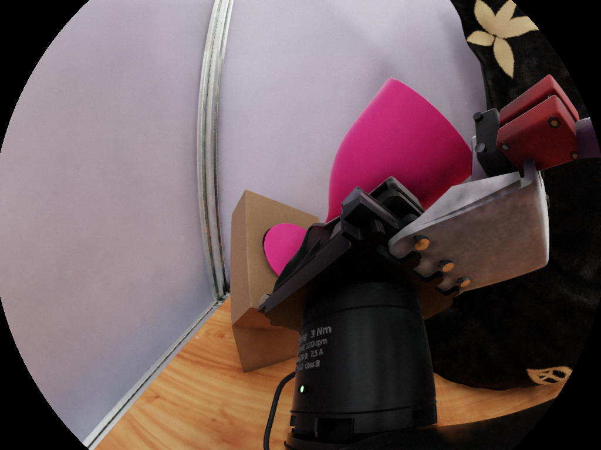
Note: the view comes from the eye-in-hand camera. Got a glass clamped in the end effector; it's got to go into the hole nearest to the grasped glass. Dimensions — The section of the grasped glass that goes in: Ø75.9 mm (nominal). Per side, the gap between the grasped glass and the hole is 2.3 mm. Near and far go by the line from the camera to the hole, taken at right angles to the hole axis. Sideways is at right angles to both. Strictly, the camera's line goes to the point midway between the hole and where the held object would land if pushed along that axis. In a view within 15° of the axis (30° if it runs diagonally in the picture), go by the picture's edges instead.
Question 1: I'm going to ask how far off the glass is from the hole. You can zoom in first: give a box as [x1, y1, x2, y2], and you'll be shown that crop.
[140, 10, 430, 300]
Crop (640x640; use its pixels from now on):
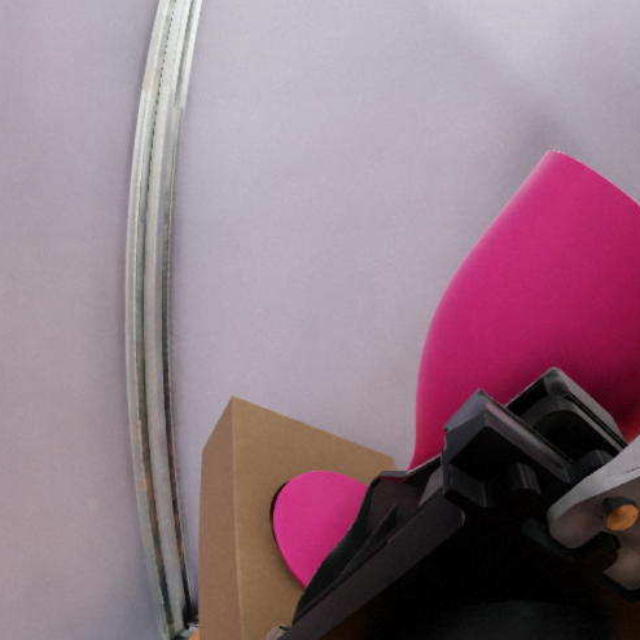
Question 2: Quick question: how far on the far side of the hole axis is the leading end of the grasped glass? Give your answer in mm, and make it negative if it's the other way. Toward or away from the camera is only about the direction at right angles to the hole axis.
-6.8
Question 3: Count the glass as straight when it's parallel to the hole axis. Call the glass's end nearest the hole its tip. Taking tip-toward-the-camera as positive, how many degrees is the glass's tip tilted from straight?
-5.9 degrees
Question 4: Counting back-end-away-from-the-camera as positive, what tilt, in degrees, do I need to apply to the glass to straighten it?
5.9 degrees
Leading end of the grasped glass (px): (349, 541)
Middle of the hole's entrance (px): (347, 541)
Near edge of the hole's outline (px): (305, 585)
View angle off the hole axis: 52.7°
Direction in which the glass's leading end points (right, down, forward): [-0.54, 0.59, 0.60]
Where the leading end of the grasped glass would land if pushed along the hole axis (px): (342, 549)
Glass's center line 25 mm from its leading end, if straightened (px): (382, 506)
